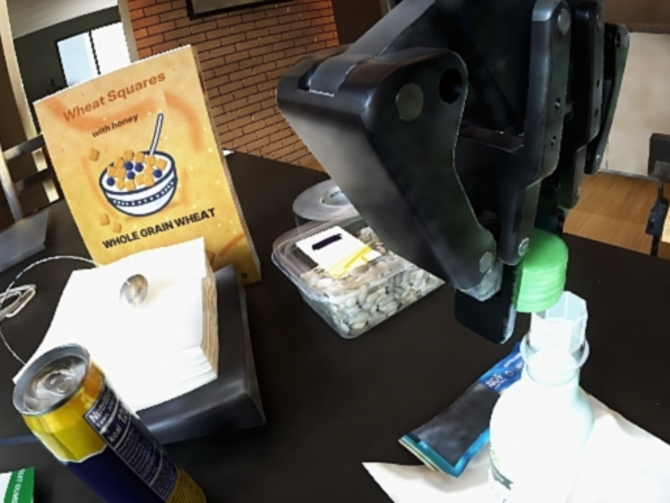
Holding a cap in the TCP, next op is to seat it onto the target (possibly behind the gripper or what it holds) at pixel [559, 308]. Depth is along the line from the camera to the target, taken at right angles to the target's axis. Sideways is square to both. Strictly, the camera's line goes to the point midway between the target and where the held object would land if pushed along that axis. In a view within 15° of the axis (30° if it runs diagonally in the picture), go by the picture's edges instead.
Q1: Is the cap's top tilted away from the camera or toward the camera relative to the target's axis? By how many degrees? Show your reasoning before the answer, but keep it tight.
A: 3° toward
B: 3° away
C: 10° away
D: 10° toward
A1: If it were straight, the cap would be seen about 53° from end-on
It's seen about 50° from end-on
Its top leans 53 - 50 = 3° toward the camera, so its leading end points away from the camera
So: A

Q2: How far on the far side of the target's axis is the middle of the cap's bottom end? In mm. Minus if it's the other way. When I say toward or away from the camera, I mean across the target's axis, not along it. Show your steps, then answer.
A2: Leading end at [526, 287], target at [559, 308]
Gap along the axis ≈ 6.2 mm
Pushed straight on, it lands at [526, 301]
Its miss has a component of 5.5 px away from the camera
Scale that way ≈ 1.81 px/mm
Offset = 5.5 / 1.81 = 3.0 mm
So: 3.0

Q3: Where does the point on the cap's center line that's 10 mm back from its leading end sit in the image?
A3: [529, 264]

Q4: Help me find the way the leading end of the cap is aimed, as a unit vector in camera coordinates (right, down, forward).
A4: [0.11, 0.88, 0.47]

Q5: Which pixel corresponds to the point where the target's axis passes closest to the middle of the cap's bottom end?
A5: [560, 294]
